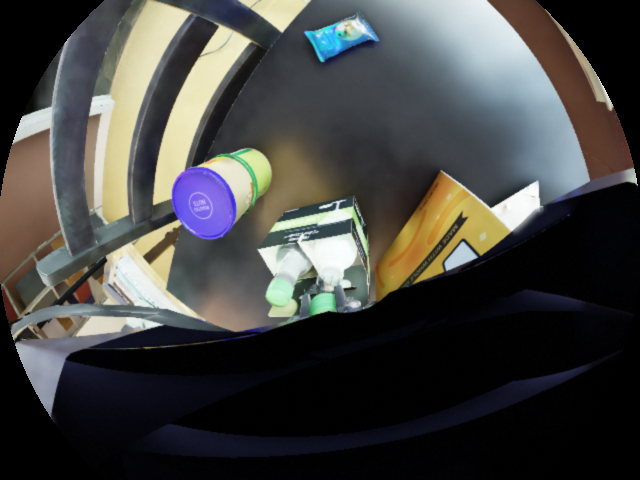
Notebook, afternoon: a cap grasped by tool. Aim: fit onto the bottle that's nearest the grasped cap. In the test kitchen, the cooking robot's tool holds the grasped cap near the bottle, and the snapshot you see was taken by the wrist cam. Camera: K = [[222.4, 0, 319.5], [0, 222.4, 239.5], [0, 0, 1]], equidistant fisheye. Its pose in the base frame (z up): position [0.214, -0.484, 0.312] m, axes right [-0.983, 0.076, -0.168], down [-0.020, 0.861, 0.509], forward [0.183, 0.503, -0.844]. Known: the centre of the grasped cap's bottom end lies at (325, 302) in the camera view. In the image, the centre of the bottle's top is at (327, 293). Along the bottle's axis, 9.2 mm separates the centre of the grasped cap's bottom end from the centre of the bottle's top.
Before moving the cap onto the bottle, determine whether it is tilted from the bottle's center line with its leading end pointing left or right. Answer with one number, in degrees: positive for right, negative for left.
-12
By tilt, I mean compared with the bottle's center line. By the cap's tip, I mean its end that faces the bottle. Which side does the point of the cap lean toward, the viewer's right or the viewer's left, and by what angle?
The viewer's left, 12°
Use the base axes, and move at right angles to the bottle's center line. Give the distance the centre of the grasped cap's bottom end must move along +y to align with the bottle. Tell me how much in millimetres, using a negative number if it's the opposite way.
-2.6
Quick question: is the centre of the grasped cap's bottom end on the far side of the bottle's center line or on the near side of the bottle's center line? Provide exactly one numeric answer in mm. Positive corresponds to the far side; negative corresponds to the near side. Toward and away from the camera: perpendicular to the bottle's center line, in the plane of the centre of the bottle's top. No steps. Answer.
2.7
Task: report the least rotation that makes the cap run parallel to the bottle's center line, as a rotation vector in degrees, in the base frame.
[1, 12, 0]
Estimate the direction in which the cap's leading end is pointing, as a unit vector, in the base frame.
[0.21, -0.02, -0.98]
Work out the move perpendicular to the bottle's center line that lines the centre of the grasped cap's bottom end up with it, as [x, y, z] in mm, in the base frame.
[-0.6, -2.6, 0.0]
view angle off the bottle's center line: 45 degrees
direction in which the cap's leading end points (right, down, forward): [-0.05, -0.52, 0.86]
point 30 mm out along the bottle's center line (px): (322, 318)
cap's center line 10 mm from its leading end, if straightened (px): (323, 310)
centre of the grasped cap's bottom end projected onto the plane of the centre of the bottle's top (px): (326, 295)
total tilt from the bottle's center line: 12 degrees
